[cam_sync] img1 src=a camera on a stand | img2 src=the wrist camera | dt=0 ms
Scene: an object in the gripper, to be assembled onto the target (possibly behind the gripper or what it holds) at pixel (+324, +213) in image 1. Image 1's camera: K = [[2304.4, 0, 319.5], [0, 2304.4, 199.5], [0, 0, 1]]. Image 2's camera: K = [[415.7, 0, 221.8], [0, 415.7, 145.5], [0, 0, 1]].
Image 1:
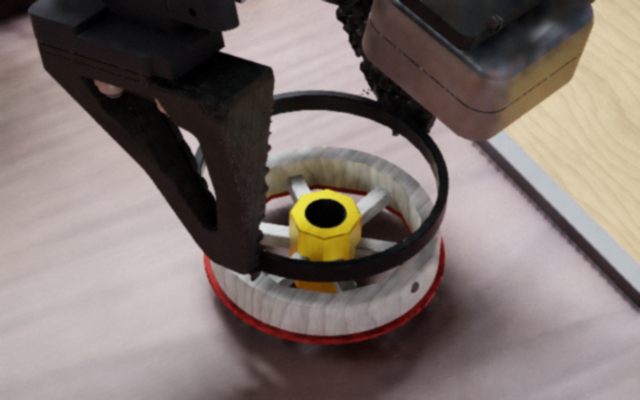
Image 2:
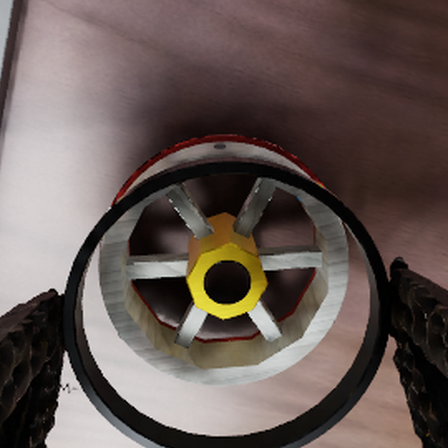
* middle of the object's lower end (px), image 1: (319, 190)
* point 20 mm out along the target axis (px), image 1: (326, 161)
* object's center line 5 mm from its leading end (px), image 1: (320, 177)
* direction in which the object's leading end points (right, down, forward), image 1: [-0.04, 0.72, 0.70]
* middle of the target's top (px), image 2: (227, 283)
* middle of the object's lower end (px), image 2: (227, 308)
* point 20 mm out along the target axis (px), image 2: (234, 332)
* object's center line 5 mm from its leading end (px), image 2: (229, 320)
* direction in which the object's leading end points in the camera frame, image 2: [-0.04, -0.16, 0.99]
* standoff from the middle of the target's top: 6.9 mm
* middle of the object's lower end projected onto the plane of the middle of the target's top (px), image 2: (226, 293)
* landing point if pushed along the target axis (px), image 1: (319, 207)

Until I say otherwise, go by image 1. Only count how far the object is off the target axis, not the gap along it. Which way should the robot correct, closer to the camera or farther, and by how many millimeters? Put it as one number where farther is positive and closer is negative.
-2.1 mm

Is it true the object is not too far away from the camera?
No

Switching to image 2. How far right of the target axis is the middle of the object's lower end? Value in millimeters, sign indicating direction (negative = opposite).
-0.7
